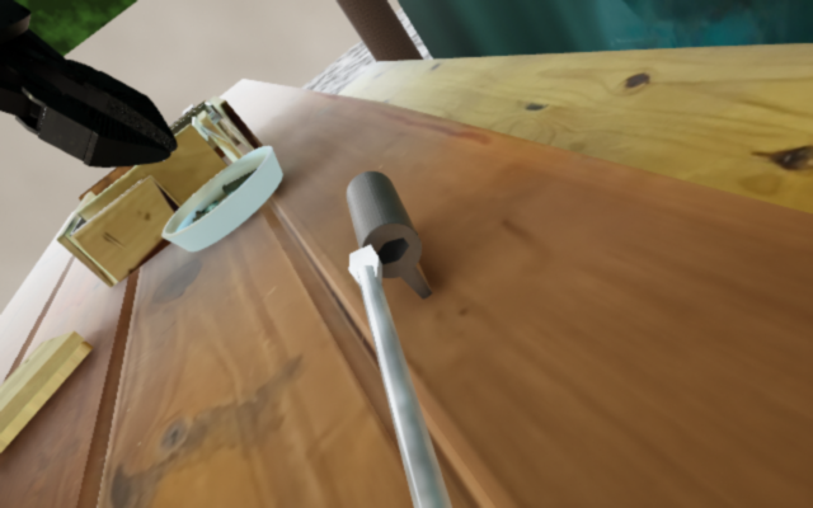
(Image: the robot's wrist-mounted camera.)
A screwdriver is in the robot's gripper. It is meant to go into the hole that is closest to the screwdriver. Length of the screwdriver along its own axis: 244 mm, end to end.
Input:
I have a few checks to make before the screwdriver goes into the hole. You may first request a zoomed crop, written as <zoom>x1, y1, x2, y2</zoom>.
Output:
<zoom>280, 190, 450, 360</zoom>
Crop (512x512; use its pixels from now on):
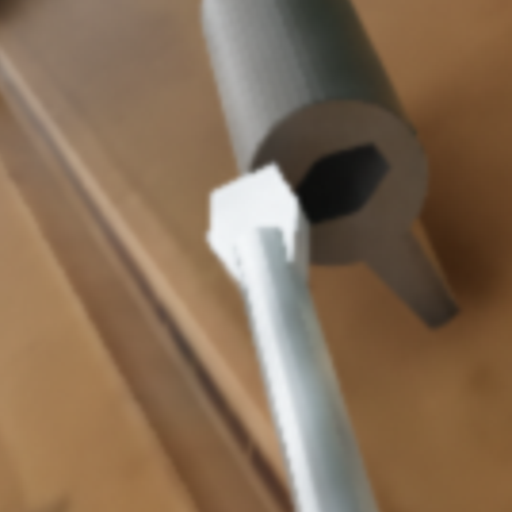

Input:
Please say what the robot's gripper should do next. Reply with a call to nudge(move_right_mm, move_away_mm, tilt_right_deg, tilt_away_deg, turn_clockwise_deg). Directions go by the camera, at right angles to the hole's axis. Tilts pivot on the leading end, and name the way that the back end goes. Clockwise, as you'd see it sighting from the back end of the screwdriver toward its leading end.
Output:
nudge(9.3, 4.5, 0, 0, 0)
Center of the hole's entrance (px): (338, 184)
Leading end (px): (244, 181)
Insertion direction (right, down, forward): [-0.18, -0.42, 0.89]
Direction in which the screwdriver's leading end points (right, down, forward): [-0.19, -0.42, 0.89]
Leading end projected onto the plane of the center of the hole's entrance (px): (243, 175)
